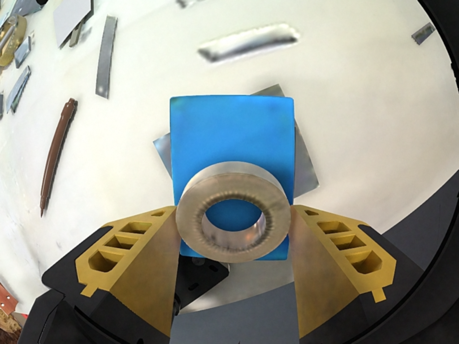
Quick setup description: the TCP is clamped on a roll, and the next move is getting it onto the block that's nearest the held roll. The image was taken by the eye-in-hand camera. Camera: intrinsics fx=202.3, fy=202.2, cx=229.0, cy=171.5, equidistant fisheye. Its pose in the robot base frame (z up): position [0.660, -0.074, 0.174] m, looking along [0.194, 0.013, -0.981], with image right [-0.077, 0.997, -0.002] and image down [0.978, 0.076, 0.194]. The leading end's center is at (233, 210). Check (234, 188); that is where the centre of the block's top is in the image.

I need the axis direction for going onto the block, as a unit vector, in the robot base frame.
[0.00, 0.00, -1.00]
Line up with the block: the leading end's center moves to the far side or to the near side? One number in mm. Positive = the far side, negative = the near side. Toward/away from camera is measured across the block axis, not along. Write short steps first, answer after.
Leading end at (233, 210), block at (234, 188)
Gap along the axis ≈ 8.3 mm
Pushed straight on, it lands at (233, 204)
Its miss has a component of 15.9 px to the far side
Scale that way ≈ 1.75 px/mm
Offset = 15.9 / 1.75 = 9.1 mm
=> -9.1
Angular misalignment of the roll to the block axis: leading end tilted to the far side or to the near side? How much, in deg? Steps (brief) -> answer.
If it were straight, the roll would be seen about 22° from end-on
It's seen about 36° from end-on
Its back end leans 36 - 22 = 14° to the far side, so its leading end points to the near side
=> 14° to the near side
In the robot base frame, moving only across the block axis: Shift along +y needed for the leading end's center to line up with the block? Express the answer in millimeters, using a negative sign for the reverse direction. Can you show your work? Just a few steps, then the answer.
Move right ≈ 1.2 mm, along [-0.14, 0.99, 0.00]
Move to the far side ≈ -9.1 mm, along [0.99, 0.14, 0.00]
y: 1.2 × 0.99 + -9.1 × 0.14 = -0.1 mm
=> -0.1
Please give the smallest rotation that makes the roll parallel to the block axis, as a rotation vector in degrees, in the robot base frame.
[1, -14, 0]
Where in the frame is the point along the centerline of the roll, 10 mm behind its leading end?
(233, 222)
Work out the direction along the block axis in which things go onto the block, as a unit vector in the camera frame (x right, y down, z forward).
[0.00, -0.19, 0.98]
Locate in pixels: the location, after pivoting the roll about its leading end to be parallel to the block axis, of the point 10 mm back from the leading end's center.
(233, 218)
